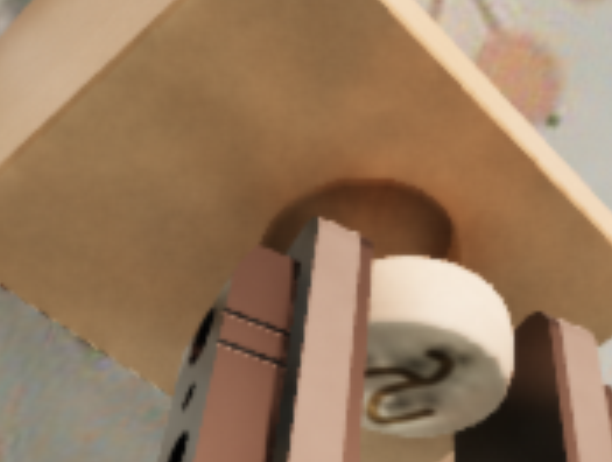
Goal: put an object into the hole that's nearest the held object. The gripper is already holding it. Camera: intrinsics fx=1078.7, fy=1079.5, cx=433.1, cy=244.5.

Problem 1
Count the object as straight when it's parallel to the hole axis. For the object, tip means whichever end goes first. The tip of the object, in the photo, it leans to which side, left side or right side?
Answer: right
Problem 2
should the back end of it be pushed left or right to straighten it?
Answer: right
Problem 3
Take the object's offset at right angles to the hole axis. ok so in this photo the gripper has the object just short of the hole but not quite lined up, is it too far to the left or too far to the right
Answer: too far to the right
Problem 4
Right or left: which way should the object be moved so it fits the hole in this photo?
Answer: left
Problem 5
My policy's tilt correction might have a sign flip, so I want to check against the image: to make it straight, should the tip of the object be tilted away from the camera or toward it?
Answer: The tip should be tilted away from the camera.
